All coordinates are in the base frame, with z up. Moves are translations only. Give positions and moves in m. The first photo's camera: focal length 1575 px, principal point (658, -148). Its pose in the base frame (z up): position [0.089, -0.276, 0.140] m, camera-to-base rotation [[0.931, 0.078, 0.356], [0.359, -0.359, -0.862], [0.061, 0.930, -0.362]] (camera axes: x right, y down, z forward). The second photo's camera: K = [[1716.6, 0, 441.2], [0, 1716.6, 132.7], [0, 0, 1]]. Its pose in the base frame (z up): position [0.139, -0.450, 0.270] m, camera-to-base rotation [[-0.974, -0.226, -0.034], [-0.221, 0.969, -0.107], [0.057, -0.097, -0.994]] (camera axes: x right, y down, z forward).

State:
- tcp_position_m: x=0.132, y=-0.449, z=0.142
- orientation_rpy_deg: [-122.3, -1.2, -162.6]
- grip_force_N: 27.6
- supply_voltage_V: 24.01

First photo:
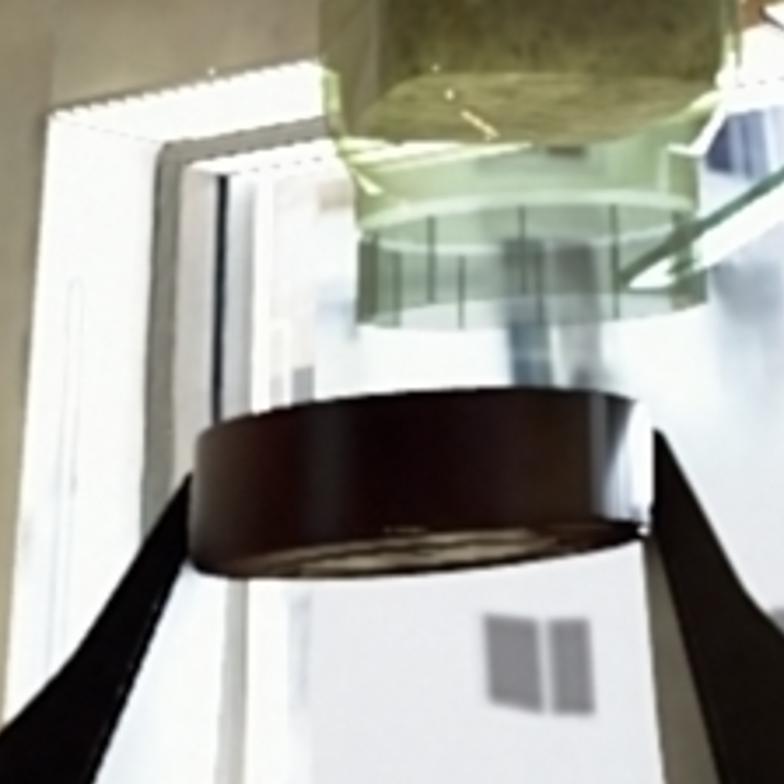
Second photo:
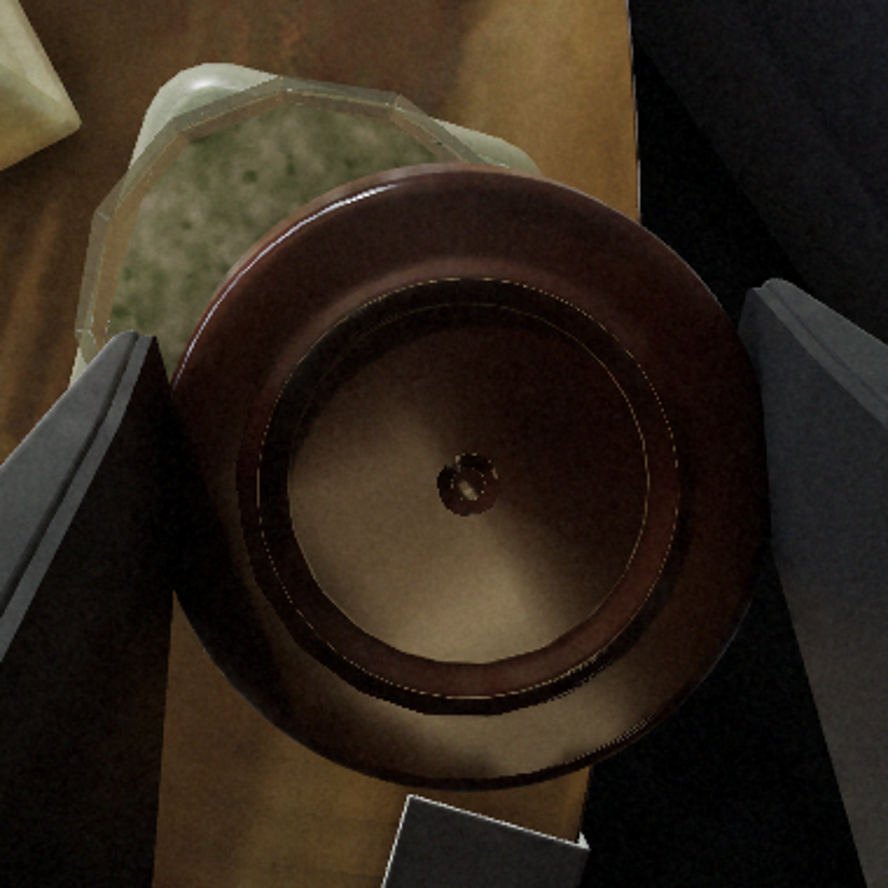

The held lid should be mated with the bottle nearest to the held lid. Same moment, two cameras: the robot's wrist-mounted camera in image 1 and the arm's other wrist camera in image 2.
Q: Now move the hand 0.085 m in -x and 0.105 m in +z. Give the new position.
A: x=0.047, y=-0.449, z=0.247
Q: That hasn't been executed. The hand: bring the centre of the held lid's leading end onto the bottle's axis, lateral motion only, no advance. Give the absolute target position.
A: x=0.146, y=-0.457, z=0.142
